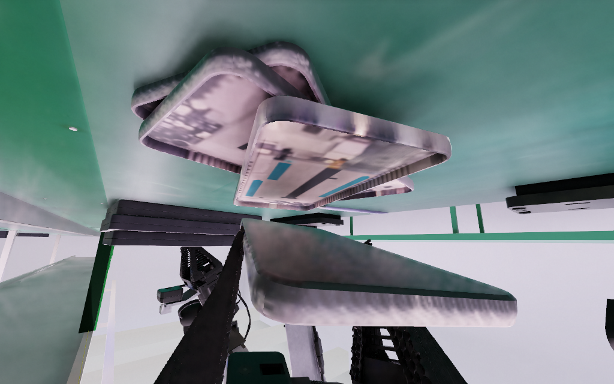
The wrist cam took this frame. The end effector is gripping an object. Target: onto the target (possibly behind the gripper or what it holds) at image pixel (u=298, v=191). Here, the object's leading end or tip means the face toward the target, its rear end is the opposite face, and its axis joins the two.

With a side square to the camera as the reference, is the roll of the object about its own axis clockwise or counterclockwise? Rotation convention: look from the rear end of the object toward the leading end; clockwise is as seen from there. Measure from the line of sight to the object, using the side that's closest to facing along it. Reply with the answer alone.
clockwise
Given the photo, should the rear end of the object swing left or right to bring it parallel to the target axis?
right
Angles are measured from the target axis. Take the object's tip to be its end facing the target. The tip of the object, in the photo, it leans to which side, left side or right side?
right
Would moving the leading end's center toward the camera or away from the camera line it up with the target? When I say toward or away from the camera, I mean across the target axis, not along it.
away
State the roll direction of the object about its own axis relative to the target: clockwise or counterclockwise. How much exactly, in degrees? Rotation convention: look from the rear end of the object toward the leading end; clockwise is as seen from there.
2° counterclockwise
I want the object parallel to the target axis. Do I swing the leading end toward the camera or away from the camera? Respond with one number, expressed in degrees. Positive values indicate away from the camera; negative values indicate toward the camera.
8
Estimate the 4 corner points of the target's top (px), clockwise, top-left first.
(260, 110), (465, 155), (307, 211), (232, 205)
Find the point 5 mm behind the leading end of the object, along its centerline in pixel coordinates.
(309, 245)
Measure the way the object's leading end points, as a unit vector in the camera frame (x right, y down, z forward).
[0.16, -0.98, 0.09]
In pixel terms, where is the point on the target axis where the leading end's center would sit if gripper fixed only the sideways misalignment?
(297, 236)
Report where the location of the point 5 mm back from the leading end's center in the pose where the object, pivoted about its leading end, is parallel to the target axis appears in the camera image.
(310, 245)
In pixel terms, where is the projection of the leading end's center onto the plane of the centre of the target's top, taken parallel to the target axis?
(311, 187)
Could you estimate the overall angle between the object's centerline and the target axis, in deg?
11
